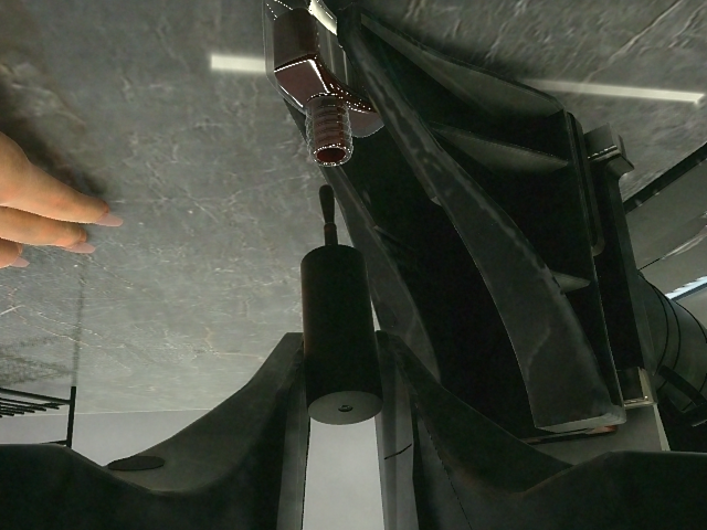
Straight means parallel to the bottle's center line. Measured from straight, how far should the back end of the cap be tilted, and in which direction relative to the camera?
18°, away from the camera

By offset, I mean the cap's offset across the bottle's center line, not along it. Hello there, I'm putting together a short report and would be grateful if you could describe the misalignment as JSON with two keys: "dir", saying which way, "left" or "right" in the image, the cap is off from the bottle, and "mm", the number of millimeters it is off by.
{"dir": "left", "mm": 1.9}
